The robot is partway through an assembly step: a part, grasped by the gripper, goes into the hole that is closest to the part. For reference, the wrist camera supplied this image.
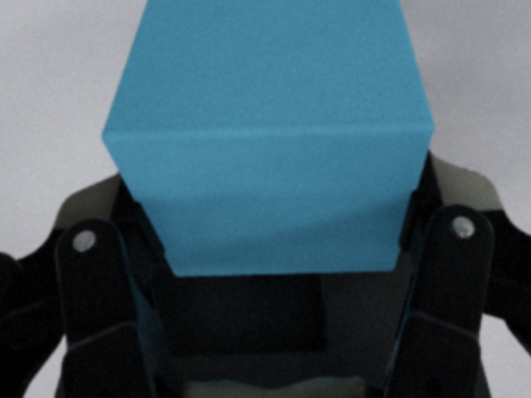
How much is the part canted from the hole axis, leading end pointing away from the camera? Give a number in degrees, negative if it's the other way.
+1

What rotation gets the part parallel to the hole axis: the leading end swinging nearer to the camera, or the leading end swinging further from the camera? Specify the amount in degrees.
1° nearer

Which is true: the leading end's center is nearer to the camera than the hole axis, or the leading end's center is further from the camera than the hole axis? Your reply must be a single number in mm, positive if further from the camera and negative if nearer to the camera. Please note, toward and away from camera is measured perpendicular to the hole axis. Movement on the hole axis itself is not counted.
+7.7

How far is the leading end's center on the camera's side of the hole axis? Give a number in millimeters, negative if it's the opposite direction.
-7.7

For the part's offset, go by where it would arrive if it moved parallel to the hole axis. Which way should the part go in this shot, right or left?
It should go left.

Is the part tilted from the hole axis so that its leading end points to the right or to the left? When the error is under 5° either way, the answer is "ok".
ok

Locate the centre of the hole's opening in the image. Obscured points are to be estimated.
(226, 251)

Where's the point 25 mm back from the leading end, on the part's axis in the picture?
(279, 130)

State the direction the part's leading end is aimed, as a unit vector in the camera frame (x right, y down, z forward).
[0.04, 0.66, 0.75]

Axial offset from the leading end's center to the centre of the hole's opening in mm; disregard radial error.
21.6 mm

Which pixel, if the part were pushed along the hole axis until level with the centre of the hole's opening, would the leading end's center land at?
(286, 218)

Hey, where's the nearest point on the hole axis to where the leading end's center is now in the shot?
(216, 216)

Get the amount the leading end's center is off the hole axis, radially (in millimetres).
23.2
